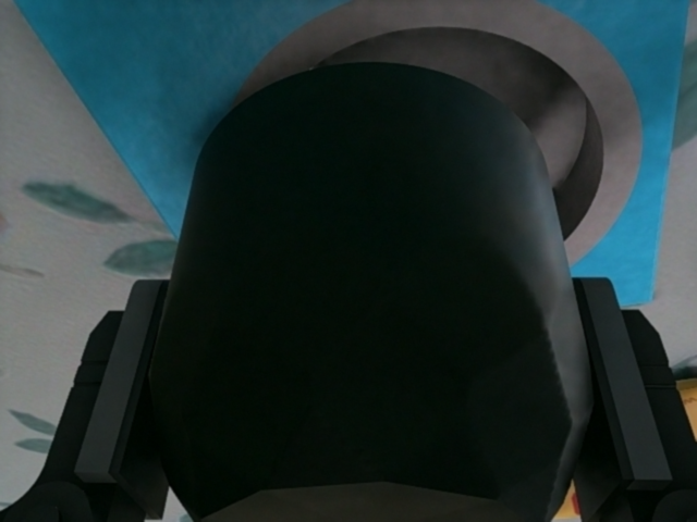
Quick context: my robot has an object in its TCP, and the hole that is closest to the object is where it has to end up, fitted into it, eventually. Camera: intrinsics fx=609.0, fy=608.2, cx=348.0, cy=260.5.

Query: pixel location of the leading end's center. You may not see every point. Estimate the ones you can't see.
x=369, y=217
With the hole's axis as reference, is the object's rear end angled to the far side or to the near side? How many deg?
Far side, 3°
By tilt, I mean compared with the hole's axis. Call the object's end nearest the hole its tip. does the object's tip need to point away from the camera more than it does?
yes
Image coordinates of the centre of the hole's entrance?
x=424, y=190
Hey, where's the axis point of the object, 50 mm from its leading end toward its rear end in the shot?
x=368, y=433
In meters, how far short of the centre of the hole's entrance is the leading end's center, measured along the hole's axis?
0.009 m
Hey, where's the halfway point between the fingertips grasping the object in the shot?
x=368, y=302
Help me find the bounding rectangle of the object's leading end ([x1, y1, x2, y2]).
[193, 62, 549, 317]
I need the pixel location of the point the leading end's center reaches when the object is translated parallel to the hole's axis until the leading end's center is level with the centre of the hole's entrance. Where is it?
x=369, y=191
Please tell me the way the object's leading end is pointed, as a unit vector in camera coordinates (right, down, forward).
[0.02, -0.76, 0.64]
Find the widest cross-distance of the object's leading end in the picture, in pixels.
357 px
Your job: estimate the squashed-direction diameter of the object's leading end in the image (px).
254 px
